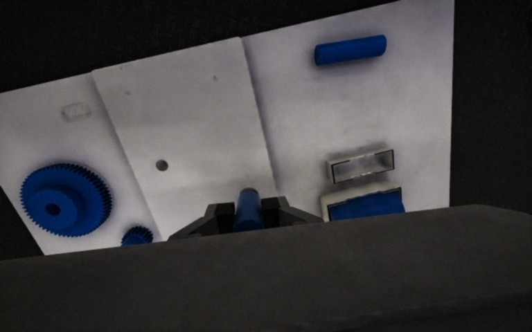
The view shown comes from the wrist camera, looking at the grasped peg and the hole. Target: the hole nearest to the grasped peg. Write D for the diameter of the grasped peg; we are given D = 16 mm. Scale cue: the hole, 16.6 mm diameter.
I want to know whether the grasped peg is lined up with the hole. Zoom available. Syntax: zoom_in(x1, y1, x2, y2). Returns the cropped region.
zoom_in(180, 140, 310, 270)
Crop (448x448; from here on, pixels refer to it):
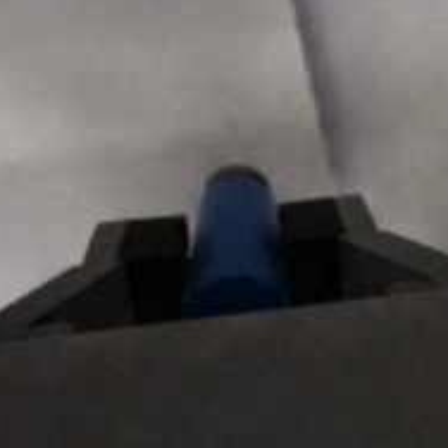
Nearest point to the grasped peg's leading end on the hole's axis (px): (238, 258)
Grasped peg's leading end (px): (237, 213)
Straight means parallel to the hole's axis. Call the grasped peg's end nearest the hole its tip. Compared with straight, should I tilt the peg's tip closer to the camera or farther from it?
Closer to the camera.
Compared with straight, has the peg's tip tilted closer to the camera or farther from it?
Farther from the camera.
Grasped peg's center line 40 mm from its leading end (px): (237, 303)
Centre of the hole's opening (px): (236, 197)
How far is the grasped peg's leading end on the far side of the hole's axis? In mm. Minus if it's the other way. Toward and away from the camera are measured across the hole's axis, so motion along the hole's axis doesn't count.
-10
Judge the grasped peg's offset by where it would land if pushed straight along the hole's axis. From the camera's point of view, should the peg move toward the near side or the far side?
Toward the far side.
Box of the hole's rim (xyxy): [202, 165, 271, 228]
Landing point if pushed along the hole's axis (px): (236, 159)
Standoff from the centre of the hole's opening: 30 mm
